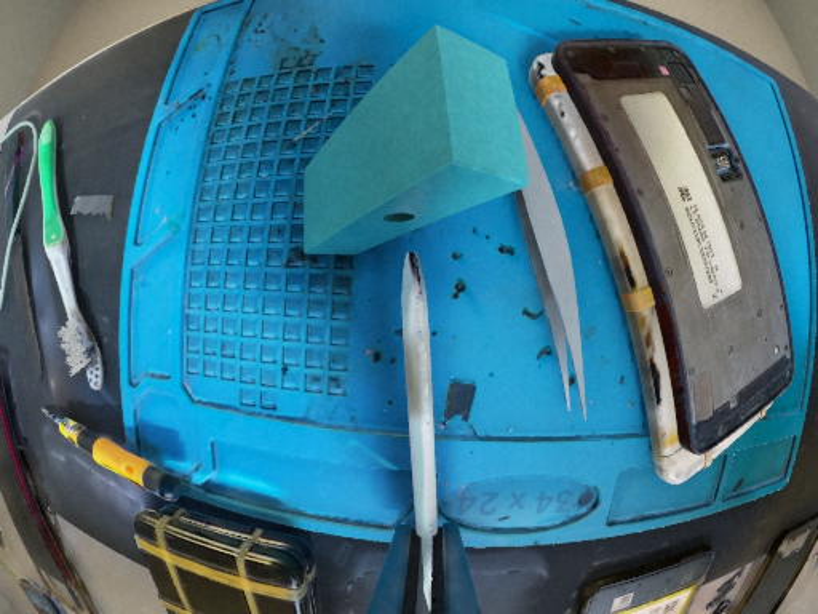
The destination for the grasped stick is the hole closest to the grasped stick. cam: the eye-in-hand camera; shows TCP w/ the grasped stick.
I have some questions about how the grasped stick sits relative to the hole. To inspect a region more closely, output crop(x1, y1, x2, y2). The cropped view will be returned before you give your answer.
crop(300, 190, 480, 370)
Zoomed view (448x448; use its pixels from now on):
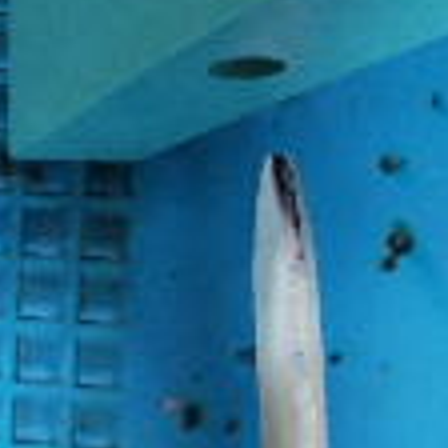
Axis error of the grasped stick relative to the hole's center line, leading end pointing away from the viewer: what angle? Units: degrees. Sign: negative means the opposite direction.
-7
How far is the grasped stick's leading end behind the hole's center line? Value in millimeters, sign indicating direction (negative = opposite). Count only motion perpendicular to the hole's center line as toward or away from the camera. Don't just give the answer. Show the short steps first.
Leading end at (277, 154), hole at (247, 68)
Gap along the axis ≈ 5.9 mm
Pushed straight in, it lands at (274, 92)
Its miss has a component of 25.6 px away from the viewer
Scale that way ≈ 2.9 px/mm
Offset = 25.6 / 2.9 = 8.8 mm
=> 8.8
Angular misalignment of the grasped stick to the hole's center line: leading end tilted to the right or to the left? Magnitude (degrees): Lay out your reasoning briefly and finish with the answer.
Leading end at (277, 154)
20 mm back along its center line: (290, 369)
If it were straight, that would be at (290, 373)
The difference has a component of 0.1 px to the left
At about 10.86 px/mm, that's 0.1 / 10.86 = 0.0 mm
Its tail end leans asin(0.0 / 20) = 0° that way
=> 0 deg
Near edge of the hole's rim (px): (246, 57)
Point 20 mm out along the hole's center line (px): (261, 309)
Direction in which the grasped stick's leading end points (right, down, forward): [-0.06, -0.99, -0.10]
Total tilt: 7 deg
